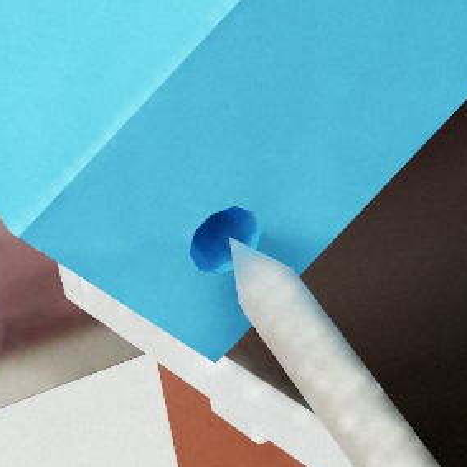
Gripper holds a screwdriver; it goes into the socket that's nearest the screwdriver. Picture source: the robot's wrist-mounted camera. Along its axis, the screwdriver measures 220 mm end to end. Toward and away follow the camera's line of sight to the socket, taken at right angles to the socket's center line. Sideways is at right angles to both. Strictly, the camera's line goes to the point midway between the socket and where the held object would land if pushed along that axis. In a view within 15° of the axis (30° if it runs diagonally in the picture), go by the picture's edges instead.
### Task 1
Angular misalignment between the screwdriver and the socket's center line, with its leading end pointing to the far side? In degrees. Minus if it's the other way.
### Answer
-9
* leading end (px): (229, 236)
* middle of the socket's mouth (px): (226, 240)
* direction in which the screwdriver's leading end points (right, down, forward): [-0.54, -0.67, 0.50]
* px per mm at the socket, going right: 13.6

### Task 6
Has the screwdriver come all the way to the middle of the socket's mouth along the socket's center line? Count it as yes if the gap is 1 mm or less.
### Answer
yes
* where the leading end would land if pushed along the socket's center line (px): (228, 236)
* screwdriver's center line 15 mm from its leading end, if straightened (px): (329, 353)
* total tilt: 10°
